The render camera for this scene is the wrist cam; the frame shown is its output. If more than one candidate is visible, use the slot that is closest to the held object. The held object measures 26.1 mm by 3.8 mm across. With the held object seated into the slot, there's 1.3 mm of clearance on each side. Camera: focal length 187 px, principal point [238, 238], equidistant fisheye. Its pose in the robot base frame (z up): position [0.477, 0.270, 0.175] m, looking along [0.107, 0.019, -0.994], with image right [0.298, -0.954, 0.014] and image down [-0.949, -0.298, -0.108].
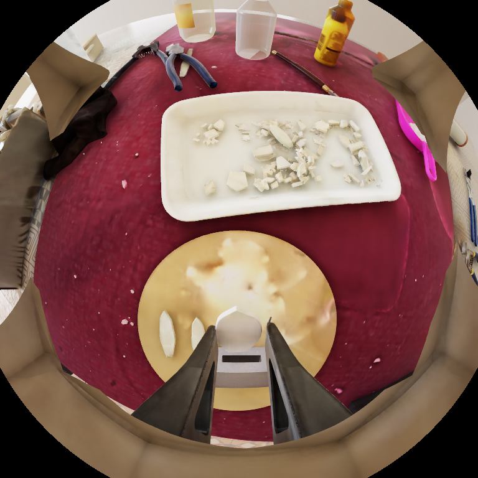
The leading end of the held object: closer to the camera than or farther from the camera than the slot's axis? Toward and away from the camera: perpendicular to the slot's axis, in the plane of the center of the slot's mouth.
Closer

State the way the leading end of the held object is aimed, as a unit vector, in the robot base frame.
[-0.82, -0.23, -0.53]

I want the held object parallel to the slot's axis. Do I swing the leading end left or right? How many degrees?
0.0°

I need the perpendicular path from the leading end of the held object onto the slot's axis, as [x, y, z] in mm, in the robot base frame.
[3.5, -3.1, -4.3]

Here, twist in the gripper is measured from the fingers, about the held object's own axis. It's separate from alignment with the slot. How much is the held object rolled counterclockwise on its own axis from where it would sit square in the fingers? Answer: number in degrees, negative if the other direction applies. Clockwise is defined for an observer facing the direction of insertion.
2.6
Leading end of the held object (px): [236, 350]
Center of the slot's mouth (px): [241, 358]
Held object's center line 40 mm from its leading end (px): [238, 309]
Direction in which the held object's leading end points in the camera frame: [-0.03, 0.90, 0.43]
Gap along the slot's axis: 21 mm
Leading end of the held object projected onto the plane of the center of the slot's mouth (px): [236, 364]
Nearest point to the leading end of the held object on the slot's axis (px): [243, 344]
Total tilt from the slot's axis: 0.6°
